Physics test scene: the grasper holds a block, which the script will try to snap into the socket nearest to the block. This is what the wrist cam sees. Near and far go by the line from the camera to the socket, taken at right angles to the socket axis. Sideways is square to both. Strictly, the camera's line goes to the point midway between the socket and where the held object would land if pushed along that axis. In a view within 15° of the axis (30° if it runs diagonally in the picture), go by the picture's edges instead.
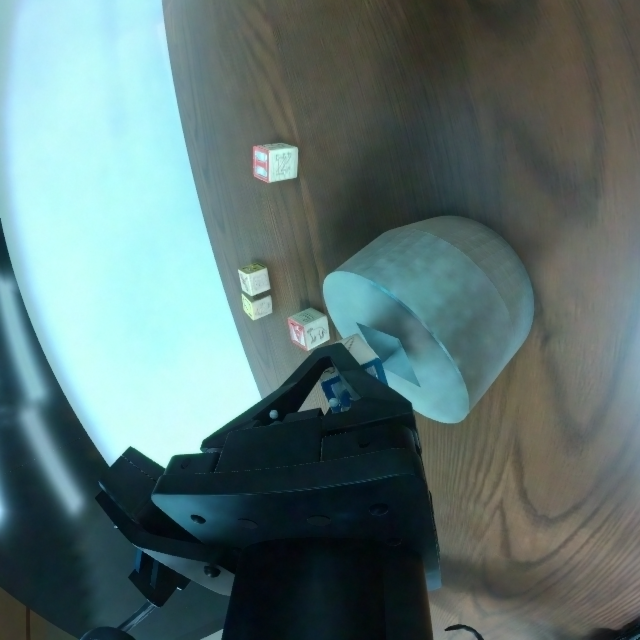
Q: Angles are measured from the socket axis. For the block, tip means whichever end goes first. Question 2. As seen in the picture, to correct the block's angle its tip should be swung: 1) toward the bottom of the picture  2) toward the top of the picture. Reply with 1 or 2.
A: 2
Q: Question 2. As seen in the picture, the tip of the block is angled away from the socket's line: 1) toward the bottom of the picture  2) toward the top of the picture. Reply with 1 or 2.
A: 1
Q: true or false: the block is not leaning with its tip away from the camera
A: true
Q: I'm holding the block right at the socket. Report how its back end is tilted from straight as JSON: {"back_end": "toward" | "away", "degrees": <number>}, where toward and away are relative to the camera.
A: {"back_end": "away", "degrees": 7}
